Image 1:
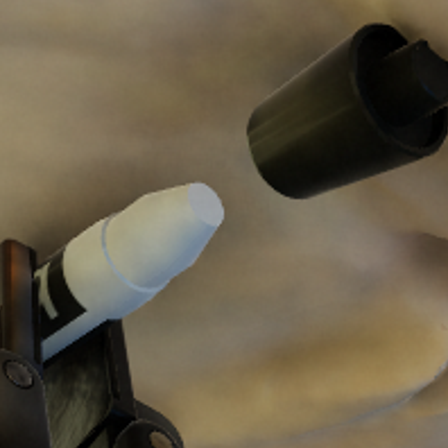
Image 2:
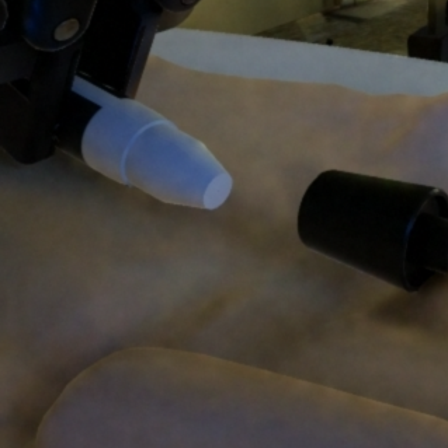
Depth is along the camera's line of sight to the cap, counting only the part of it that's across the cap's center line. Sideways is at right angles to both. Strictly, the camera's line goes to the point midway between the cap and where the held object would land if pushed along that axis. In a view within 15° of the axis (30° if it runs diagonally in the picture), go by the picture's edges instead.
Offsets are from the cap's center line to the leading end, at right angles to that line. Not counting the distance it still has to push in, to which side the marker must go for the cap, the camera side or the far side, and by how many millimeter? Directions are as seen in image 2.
To the far side, 2 mm.

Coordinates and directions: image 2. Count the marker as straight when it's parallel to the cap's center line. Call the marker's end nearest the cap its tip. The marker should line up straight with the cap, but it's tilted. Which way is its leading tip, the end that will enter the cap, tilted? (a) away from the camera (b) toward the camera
a

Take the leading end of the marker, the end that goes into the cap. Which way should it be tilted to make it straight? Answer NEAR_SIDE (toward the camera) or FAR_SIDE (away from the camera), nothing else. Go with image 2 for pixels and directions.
NEAR_SIDE

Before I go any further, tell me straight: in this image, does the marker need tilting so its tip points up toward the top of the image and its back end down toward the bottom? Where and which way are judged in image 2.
Yes

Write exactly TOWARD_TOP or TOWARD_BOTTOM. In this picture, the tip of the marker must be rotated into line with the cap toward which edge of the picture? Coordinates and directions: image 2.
TOWARD_TOP

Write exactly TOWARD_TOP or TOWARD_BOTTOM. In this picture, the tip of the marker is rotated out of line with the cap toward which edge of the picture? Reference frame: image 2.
TOWARD_BOTTOM

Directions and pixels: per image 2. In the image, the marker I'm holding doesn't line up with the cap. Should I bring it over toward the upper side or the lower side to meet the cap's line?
upper

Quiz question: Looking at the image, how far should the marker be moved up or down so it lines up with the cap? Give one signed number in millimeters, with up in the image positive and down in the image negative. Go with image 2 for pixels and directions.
+3 mm
